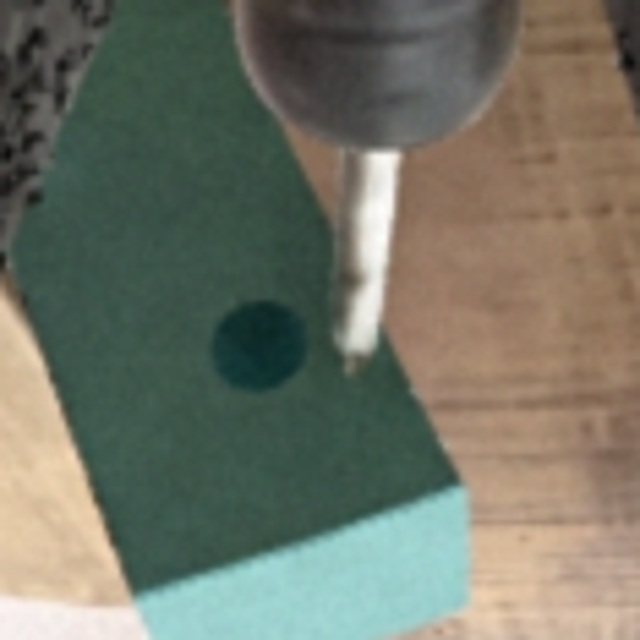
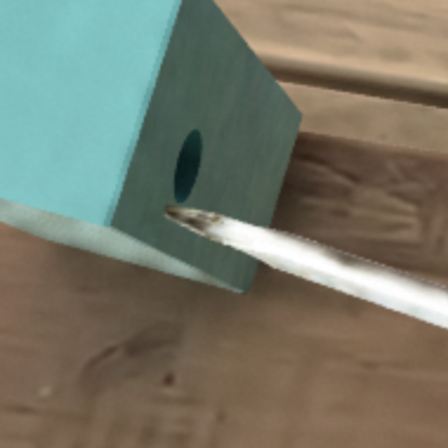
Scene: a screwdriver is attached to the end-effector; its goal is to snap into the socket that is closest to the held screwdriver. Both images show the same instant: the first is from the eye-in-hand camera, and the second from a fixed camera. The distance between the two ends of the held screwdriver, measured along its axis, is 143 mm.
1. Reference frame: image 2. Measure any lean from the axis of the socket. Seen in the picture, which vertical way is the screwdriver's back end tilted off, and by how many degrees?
Down, 4°

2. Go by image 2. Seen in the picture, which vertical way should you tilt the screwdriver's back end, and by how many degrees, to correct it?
Up, 4°

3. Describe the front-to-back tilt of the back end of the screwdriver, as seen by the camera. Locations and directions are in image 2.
Leaning toward the camera

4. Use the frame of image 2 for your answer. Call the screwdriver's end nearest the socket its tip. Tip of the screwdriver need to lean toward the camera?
Yes

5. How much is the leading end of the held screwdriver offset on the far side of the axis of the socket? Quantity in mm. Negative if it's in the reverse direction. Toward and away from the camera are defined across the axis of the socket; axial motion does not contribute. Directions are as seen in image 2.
-7
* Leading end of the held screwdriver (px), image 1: (351, 371)
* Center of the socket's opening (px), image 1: (259, 345)
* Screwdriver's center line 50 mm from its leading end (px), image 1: (378, 85)
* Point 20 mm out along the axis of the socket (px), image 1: (238, 242)
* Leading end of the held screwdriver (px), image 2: (164, 210)
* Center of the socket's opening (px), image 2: (188, 166)
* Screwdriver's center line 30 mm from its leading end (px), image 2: (399, 293)
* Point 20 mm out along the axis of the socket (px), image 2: (342, 208)
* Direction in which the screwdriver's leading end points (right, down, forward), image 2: [-0.93, -0.31, 0.18]
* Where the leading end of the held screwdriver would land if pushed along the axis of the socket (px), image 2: (158, 208)
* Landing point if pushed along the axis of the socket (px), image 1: (352, 375)
